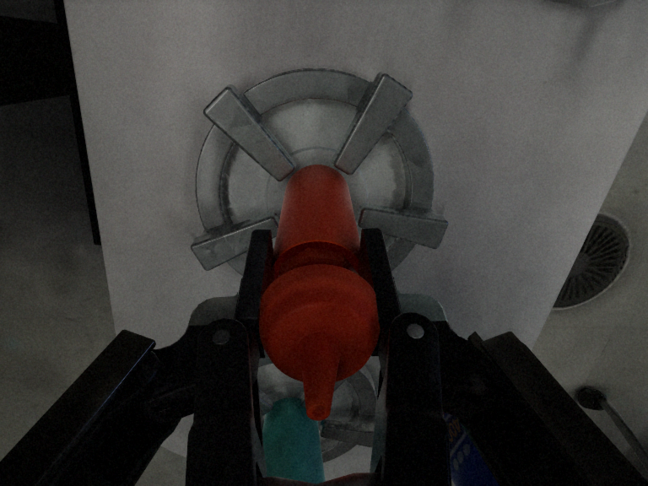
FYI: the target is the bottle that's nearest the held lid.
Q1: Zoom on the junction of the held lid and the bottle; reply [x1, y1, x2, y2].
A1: [180, 216, 450, 486]
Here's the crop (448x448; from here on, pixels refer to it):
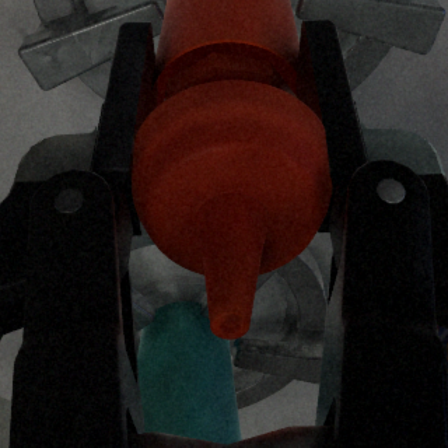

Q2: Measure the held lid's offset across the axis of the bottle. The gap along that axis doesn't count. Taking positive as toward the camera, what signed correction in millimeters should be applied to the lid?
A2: -3 mm

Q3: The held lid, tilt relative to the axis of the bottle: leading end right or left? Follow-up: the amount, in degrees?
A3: 1° right

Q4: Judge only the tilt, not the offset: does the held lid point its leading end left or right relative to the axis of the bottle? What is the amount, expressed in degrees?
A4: 1° right

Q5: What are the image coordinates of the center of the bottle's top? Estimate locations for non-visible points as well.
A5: (229, 131)

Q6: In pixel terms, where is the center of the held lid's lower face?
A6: (232, 165)

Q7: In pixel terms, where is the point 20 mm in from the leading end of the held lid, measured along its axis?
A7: (236, 250)

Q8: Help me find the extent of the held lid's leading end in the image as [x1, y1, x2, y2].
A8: [130, 77, 331, 241]

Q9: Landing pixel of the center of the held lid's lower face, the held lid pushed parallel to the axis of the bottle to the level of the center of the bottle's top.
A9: (228, 119)

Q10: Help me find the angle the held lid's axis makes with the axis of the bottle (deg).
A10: 1
